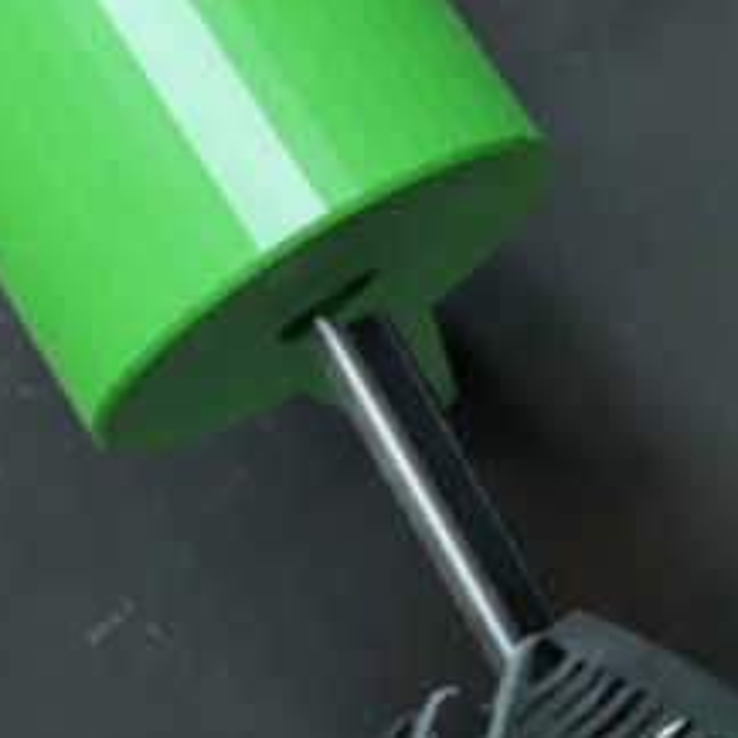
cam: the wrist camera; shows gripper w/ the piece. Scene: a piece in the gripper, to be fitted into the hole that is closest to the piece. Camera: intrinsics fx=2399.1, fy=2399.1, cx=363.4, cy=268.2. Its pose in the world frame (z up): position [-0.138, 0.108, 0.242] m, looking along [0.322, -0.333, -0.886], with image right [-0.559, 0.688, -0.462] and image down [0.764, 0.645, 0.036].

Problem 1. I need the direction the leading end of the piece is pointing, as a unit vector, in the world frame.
[-0.29, -0.96, -0.02]

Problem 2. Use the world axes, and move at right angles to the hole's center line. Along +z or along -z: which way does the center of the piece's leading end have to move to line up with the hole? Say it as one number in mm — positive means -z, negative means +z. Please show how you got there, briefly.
Move right ≈ -0.3 mm, along [-0.88, 0.22, -0.42]
Move farther from the camera ≈ 9.2 mm, along [0.41, -0.10, -0.91]
z: -0.3 × -0.42 + 9.2 × -0.91 = -8.2 mm
Answer: 8.2

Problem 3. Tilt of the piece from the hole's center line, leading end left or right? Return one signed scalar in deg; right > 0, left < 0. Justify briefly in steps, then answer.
Leading end at (337, 309)
20 mm back along its center line: (497, 590)
If it were straight, that would be at (513, 580)
The difference has a component of 18.7 px left
At about 16.62 px/mm, that's 18.7 / 16.62 = 1.1 mm
Its tail end leans asin(1.1 / 20) = 3° that way, so its leading end points right
Answer: 3

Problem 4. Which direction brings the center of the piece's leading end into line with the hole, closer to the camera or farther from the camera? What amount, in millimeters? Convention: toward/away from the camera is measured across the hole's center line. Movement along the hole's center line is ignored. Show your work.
Leading end at (337, 309), hole at (330, 307)
Gap along the axis ≈ 2.6 mm
Pushed straight in, it lands at (315, 275)
Its miss has a component of 35.1 px closer to the camera
Scale that way ≈ 3.81 px/mm
Offset = 35.1 / 3.81 = 9.2 mm
Answer: Farther, 9.2 mm

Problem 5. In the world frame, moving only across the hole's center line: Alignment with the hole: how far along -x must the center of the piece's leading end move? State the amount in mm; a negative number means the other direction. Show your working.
Move right ≈ -0.3 mm, along [-0.88, 0.22, -0.42]
Move farther from the camera ≈ 9.2 mm, along [0.41, -0.10, -0.91]
x: -0.3 × -0.88 + 9.2 × 0.41 = 4.0 mm
Answer: -4.0

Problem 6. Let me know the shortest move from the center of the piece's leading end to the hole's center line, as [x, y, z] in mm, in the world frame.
[4.0, -1.0, -8.2]

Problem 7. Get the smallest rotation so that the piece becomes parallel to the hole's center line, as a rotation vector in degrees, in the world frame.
[-1, 0, 3]
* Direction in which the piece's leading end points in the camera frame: [-0.48, -0.84, 0.24]
